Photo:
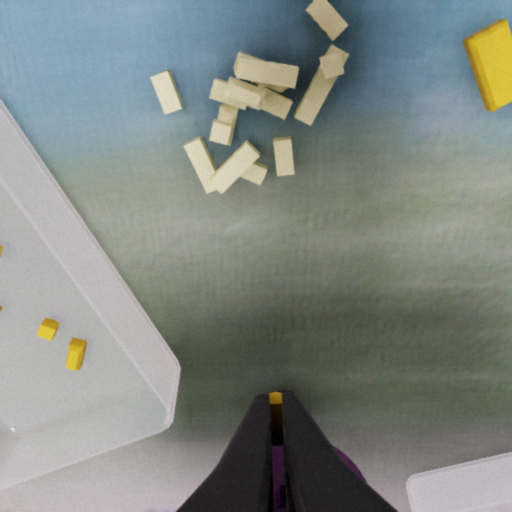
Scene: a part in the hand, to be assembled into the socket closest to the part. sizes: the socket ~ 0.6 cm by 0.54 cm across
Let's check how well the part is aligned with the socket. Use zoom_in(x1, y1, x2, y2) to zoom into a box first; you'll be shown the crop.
zoom_in(190, 332, 370, 512)
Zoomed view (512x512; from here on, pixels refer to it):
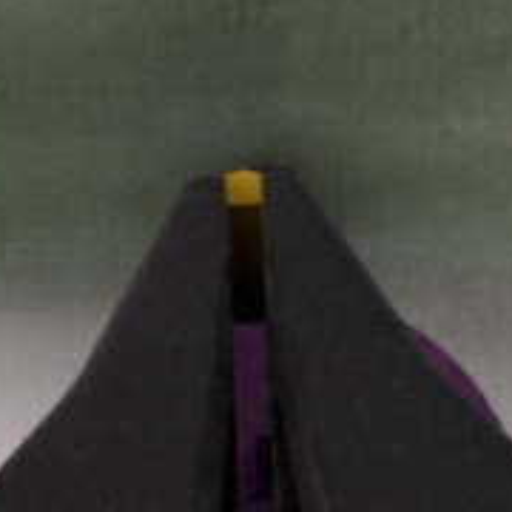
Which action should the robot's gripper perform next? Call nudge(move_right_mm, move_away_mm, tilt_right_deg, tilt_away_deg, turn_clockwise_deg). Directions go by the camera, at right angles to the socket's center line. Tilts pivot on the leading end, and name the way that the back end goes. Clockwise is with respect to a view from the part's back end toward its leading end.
nudge(1.9, -5.1, 0, -1, 0)
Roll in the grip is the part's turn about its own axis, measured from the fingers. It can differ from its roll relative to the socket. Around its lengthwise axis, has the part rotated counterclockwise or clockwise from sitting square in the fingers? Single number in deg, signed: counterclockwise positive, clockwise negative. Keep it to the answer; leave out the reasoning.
0.0
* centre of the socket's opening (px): [277, 467]
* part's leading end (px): [247, 301]
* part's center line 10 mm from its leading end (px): [243, 204]
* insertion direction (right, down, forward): [0.05, 0.90, 0.44]
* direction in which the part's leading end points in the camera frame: [0.05, 0.90, 0.42]
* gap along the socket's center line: 13.1 mm
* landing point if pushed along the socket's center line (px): [252, 414]
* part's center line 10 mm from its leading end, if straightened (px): [243, 206]
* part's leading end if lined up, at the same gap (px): [273, 352]
